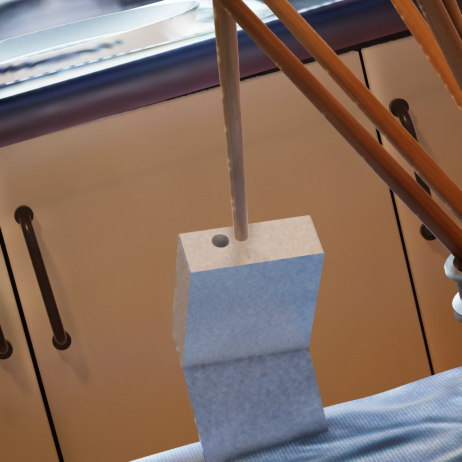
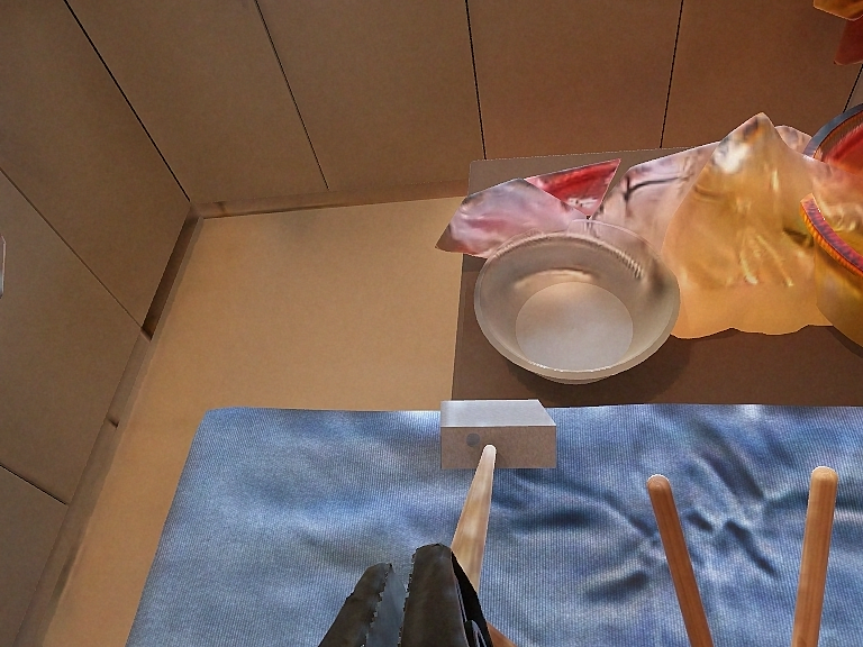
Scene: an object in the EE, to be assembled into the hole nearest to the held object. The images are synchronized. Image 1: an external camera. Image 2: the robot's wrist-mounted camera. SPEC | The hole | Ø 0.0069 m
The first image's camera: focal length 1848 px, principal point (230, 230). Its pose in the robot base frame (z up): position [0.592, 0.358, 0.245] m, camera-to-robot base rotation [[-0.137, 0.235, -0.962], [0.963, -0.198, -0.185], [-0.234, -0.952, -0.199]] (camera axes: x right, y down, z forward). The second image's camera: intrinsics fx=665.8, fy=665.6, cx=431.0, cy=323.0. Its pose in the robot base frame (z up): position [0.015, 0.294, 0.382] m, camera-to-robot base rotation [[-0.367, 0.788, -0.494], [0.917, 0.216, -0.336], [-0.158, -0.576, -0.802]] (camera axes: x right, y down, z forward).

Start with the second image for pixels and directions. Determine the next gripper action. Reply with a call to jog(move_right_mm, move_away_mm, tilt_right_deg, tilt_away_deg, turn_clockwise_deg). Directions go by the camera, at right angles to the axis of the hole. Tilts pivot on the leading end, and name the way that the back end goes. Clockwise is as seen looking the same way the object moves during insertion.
jog(-6.4, -5.2, 4, 8, 0)

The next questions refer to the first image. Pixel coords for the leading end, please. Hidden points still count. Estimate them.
(241, 238)

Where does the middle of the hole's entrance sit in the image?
(220, 240)

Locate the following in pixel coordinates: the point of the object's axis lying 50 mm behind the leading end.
(234, 141)

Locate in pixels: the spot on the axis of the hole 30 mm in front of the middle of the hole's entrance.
(225, 189)

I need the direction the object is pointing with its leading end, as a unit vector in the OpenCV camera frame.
[0.06, 0.72, 0.69]

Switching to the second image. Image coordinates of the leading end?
(489, 450)

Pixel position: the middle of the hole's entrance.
(473, 440)

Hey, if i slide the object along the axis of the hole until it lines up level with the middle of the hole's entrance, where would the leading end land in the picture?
(489, 448)

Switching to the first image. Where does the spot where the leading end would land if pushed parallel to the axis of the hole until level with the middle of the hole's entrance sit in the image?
(240, 245)

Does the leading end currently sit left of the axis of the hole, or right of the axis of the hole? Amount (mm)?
right, 8.1 mm
